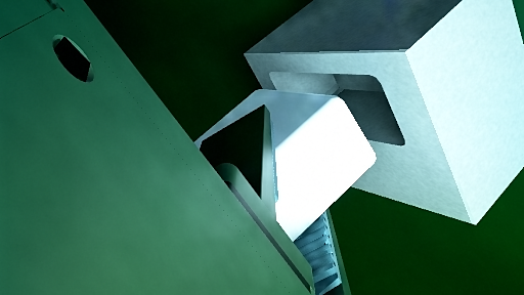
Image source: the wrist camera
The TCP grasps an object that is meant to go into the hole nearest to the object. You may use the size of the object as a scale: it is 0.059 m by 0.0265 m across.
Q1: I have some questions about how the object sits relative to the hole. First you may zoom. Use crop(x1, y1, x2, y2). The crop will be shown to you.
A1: crop(240, 0, 460, 220)
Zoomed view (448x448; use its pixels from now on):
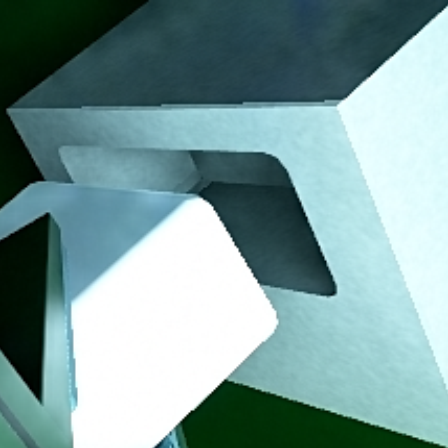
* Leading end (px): (148, 239)
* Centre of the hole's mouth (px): (182, 214)
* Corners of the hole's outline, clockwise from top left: (53, 145), (279, 152), (342, 299), (114, 257)
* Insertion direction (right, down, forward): [0.71, -0.62, 0.35]
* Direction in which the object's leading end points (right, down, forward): [0.73, -0.64, 0.25]
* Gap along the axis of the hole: 9 mm
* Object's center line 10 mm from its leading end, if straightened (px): (109, 274)
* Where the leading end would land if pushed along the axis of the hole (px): (181, 210)
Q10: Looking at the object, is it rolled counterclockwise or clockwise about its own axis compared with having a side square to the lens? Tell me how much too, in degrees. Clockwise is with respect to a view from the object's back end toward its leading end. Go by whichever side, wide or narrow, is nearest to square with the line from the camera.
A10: 25 degrees clockwise
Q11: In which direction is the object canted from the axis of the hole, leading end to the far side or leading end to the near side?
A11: Near side
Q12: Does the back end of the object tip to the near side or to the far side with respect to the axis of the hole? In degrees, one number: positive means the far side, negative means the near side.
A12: 6
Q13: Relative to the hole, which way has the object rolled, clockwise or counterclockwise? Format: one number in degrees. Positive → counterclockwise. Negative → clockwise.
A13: 5
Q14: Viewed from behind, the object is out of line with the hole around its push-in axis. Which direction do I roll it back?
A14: Clockwise
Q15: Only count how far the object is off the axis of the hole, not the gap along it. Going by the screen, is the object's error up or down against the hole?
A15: The error is up on the screen.
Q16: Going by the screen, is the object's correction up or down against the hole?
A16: The correction is down on the screen.
